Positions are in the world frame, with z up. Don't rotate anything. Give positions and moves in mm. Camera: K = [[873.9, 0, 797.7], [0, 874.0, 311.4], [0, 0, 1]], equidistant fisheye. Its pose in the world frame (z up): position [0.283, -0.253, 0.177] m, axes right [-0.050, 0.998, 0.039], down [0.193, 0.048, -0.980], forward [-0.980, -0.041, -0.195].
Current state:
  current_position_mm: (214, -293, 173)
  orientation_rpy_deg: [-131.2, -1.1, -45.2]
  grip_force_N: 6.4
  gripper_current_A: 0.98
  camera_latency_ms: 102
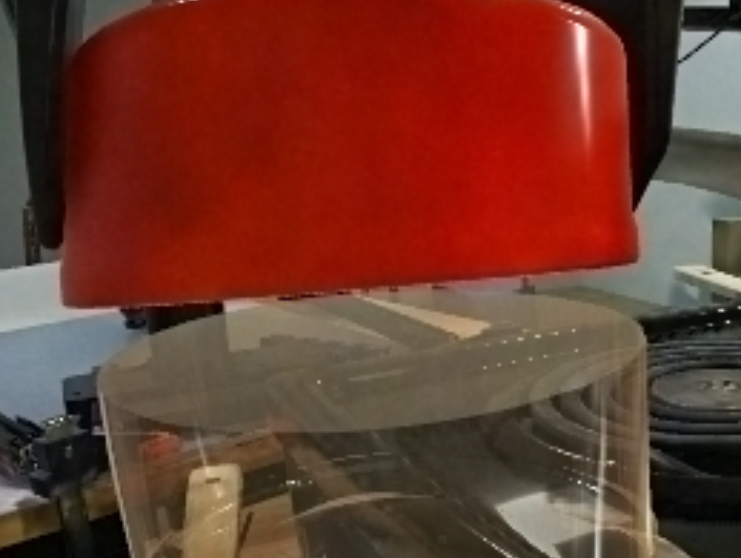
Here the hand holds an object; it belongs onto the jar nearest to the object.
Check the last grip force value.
6.4 N

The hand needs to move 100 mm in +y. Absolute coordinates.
(214, -193, 173)
